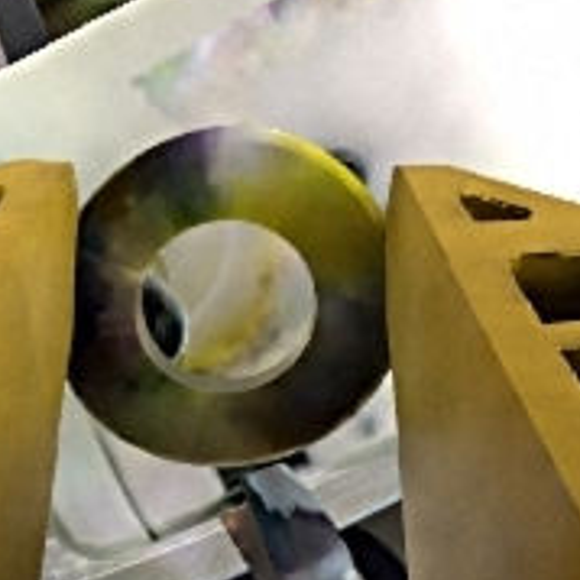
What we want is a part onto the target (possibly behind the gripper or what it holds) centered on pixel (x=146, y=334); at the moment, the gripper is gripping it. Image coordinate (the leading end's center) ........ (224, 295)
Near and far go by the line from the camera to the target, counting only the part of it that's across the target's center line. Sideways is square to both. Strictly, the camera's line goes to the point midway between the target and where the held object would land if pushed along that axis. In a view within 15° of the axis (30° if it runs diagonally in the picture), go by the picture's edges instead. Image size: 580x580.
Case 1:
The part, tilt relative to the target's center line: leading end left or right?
Right
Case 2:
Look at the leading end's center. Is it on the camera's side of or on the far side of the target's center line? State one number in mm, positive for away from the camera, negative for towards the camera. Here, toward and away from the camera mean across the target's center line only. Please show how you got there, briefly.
Leading end at (224, 295), target at (146, 334)
Gap along the axis ≈ 16.3 mm
Pushed straight on, it lands at (189, 259)
Its miss has a component of 37.7 px towards the camera
Scale that way ≈ 7.74 px/mm
Offset = 37.7 / 7.74 = 4.9 mm
Final answer: -4.9
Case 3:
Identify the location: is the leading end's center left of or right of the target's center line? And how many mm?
Right, 9.6 mm
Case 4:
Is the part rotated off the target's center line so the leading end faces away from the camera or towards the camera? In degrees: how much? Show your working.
Leading end at (224, 295)
10 mm back along its center line: (222, 319)
If it were straight, that would be at (251, 323)
The difference has a component of 18.7 px towards the camera
At about 9.56 px/mm, that's 18.7 / 9.56 = 2.0 mm
Its back end leans asin(2.0 / 10) = 12° that way, so its leading end points away from the camera
Final answer: Away, 12°
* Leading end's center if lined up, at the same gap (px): (174, 381)
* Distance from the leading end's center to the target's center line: 10.8 mm
